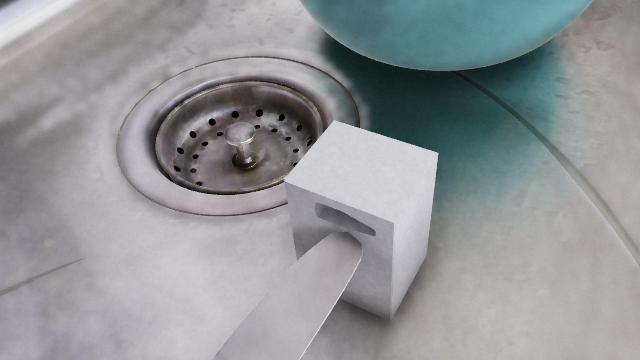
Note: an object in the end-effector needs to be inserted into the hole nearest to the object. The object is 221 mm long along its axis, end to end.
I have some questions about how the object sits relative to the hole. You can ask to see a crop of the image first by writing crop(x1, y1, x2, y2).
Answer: crop(210, 120, 450, 360)
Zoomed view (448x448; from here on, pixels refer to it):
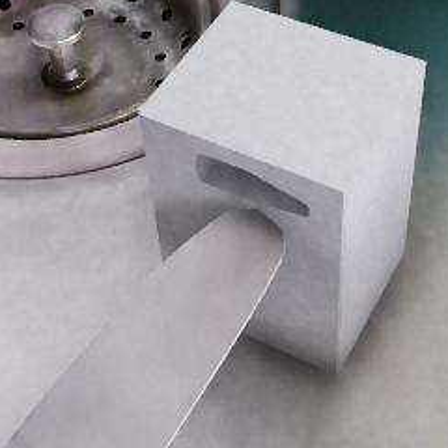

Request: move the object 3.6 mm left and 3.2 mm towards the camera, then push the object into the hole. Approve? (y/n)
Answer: Yes. It's already straight, so go ahead.

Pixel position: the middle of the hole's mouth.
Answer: (251, 187)

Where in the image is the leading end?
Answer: (262, 212)

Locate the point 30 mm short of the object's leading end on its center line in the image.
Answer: (158, 362)

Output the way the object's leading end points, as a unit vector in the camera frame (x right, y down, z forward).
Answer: [0.51, -0.64, 0.58]

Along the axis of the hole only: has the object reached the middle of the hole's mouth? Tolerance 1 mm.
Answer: Yes

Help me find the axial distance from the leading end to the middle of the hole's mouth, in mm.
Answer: 0.5 mm

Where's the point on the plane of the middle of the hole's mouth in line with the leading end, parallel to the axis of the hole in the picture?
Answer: (263, 210)

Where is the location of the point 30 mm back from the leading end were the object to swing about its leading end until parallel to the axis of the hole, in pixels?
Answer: (160, 363)
